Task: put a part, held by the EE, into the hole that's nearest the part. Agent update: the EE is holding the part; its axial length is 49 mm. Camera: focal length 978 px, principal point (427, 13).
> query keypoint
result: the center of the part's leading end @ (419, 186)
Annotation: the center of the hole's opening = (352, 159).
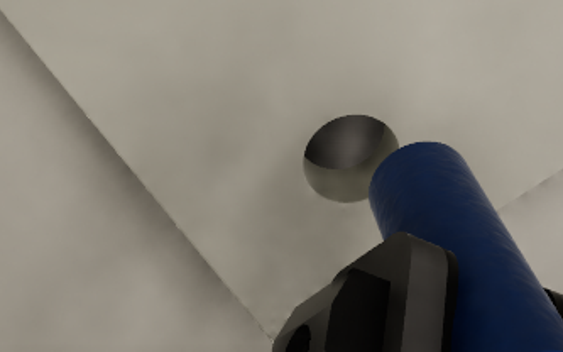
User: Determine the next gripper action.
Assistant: Move the part 0.82 cm to the left and 0.47 cm away from the viewer. Then slide it straight in.
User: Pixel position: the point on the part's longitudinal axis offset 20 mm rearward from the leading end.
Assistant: (456, 262)
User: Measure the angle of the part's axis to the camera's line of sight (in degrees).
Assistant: 33
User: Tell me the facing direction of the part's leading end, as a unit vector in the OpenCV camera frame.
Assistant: [-0.26, -0.34, 0.91]
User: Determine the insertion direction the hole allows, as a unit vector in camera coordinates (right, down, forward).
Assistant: [-0.25, -0.33, 0.91]
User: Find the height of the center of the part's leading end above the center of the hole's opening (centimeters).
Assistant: 2.40
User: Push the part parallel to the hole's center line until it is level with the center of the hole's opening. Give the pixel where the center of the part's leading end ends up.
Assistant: (386, 118)
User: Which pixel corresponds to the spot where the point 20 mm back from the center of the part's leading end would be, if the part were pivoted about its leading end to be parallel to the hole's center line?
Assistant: (455, 261)
